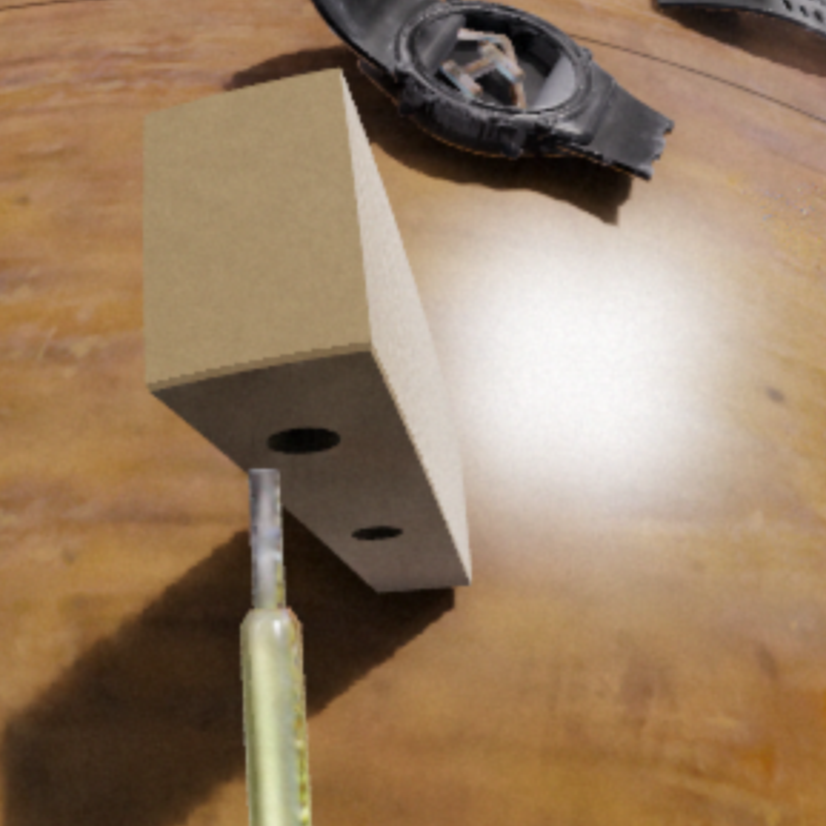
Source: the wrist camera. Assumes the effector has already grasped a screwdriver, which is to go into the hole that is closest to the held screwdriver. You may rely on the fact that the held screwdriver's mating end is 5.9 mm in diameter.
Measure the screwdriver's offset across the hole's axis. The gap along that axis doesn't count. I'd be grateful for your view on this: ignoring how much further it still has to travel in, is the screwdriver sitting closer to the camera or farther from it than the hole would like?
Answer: farther
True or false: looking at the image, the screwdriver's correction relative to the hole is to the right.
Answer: True
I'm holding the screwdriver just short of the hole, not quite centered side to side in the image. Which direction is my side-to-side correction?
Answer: Rightward.
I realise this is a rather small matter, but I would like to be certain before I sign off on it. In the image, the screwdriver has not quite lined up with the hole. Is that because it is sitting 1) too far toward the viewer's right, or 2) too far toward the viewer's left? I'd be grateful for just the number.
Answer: 2
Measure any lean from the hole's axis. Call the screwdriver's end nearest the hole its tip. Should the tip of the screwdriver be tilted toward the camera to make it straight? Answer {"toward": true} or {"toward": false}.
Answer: {"toward": false}
